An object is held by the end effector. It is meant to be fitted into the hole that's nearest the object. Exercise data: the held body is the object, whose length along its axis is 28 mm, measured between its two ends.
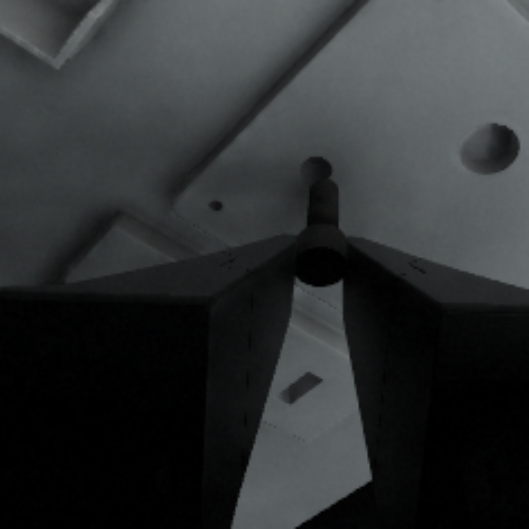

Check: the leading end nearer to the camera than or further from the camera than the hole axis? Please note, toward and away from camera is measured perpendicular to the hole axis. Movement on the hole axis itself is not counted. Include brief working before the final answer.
Leading end at [324, 190], hole at [316, 170]
Gap along the axis ≈ 5.5 mm
Pushed straight in, it lands at [325, 178]
Its miss has a component of 7.4 px further from the camera
Scale that way ≈ 2.82 px/mm
Offset = 7.4 / 2.82 = 2.6 mm
Answer: further
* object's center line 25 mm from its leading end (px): [320, 257]
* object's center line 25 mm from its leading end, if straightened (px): [319, 259]
